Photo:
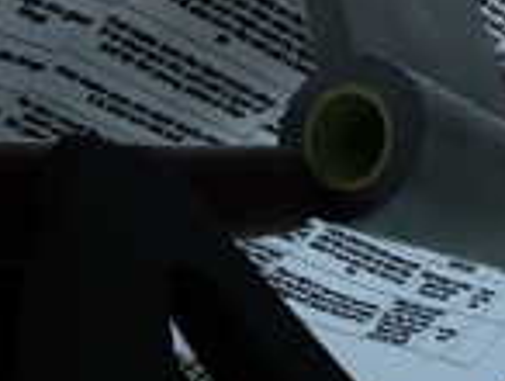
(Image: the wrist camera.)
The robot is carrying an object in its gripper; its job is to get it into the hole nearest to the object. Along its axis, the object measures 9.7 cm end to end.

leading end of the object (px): (285, 188)
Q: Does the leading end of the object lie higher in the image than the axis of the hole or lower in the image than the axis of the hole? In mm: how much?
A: lower, 9.0 mm
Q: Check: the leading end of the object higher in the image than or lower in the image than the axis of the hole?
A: lower
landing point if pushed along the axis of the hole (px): (291, 190)
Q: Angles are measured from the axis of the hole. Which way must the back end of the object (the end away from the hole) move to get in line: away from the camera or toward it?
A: Away from the camera
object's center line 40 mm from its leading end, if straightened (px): (48, 103)
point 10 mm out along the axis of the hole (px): (300, 117)
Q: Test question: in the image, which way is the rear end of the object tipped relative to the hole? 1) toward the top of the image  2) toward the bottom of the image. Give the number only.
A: 2
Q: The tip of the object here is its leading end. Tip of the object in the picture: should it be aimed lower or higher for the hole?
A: lower
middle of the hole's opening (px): (347, 136)
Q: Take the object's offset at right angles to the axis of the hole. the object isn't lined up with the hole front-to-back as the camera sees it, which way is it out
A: back, away from the camera
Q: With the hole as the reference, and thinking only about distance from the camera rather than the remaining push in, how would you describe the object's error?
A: Further from the camera than the target
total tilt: 15 degrees
